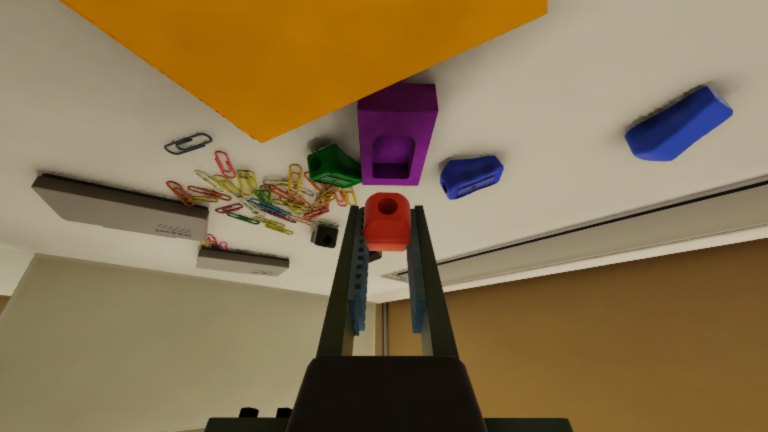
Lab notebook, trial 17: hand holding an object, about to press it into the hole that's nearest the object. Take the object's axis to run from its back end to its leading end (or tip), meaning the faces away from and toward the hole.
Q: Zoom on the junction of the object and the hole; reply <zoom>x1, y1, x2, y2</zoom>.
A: <zoom>290, 60, 510, 280</zoom>
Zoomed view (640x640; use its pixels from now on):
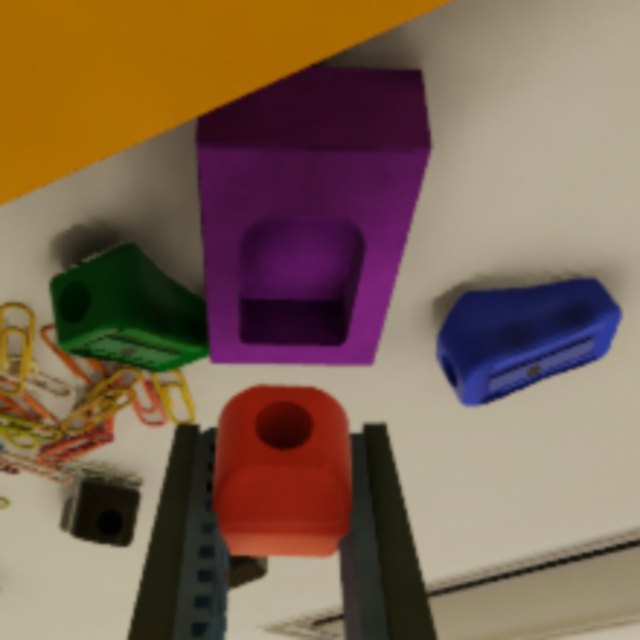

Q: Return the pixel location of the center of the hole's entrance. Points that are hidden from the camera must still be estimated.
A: [298, 288]

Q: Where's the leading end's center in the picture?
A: [282, 452]

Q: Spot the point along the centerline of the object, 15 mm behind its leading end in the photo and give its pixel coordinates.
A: [281, 537]

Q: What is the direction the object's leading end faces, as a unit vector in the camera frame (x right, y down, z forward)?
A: [0.02, -0.84, 0.54]

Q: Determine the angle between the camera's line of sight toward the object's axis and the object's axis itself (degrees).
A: 57°

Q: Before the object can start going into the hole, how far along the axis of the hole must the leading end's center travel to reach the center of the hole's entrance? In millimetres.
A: 33.4 mm

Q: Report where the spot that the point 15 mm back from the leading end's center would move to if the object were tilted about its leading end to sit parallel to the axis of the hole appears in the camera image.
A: [283, 542]

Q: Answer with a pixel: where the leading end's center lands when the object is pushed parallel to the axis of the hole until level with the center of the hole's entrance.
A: [280, 281]

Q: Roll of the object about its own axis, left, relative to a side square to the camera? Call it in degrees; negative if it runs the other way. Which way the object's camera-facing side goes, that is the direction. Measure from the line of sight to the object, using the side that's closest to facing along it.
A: -1

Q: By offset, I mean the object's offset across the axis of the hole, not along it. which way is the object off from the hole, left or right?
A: left

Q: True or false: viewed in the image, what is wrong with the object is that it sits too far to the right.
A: False

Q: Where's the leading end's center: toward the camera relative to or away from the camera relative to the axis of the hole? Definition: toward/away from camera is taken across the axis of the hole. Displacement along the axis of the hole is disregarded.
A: Toward

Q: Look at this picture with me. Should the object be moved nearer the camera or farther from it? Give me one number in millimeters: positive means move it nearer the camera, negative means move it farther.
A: -1.9 mm

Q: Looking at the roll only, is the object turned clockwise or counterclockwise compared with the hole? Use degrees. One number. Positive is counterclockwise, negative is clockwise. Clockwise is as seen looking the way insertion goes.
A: 2

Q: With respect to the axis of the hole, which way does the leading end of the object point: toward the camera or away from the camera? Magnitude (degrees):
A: Away, 7°

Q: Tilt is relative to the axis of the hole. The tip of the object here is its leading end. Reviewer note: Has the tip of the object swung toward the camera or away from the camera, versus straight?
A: The tip has swung 7° away from the camera.

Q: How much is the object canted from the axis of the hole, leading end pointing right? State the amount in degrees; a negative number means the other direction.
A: 1
